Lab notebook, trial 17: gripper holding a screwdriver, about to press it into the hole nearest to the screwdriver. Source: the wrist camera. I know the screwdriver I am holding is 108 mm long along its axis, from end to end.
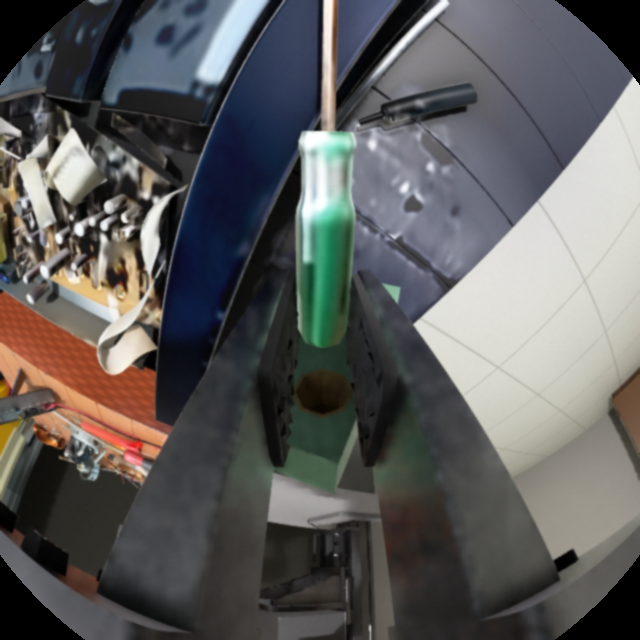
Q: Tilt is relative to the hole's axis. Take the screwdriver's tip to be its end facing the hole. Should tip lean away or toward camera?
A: toward

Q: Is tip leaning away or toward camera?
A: away

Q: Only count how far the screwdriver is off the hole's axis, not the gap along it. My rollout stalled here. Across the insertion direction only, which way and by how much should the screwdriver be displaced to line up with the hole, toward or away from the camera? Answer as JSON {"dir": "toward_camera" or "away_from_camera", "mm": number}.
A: {"dir": "toward_camera", "mm": 1.9}

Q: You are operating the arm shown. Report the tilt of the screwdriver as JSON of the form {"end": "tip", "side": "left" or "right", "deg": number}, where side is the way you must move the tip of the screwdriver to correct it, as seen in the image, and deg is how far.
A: {"end": "tip", "side": "right", "deg": 2}
